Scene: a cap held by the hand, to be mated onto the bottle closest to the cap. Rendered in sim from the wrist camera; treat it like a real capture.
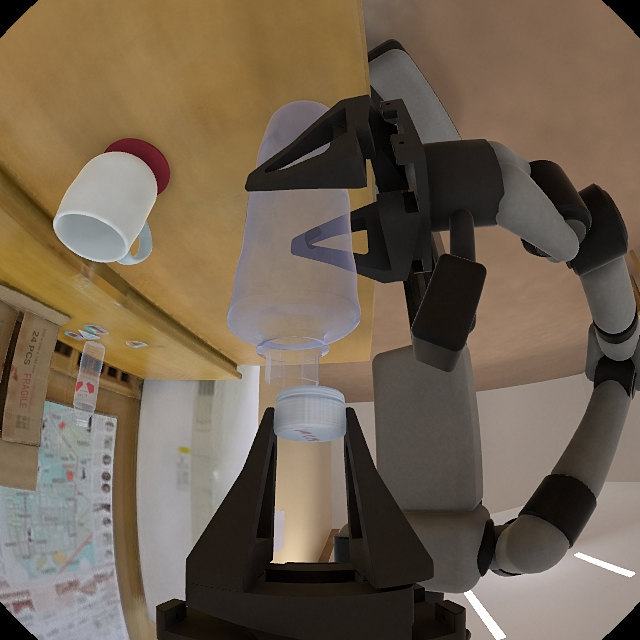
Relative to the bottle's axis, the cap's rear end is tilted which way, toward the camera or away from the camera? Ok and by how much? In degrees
Toward, 11°

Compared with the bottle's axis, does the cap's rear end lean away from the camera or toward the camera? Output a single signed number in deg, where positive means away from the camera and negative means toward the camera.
-11

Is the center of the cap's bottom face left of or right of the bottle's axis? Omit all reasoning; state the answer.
Right

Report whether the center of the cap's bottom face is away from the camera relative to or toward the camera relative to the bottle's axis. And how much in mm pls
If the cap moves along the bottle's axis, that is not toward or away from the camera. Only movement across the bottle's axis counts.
Hard to tell from this view: somewhere between 12 mm toward and 1 mm toward. A closer look or another angle would help.

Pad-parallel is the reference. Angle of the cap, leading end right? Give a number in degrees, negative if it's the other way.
0

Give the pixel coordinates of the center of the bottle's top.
(292, 383)

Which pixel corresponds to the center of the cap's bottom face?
(310, 397)

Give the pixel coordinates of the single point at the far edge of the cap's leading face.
(309, 408)

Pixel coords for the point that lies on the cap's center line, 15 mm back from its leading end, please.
(310, 428)

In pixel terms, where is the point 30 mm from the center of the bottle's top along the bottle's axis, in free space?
(291, 445)

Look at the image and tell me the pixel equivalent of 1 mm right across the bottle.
2.0

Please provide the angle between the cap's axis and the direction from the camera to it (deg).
70°

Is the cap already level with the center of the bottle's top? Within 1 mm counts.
No

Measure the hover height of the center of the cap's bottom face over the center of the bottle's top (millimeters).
7 mm

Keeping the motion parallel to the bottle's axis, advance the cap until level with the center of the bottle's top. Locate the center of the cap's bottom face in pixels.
(310, 382)

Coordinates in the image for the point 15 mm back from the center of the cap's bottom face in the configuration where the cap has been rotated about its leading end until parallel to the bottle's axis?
(310, 429)

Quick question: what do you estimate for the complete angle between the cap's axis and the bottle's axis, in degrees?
11°
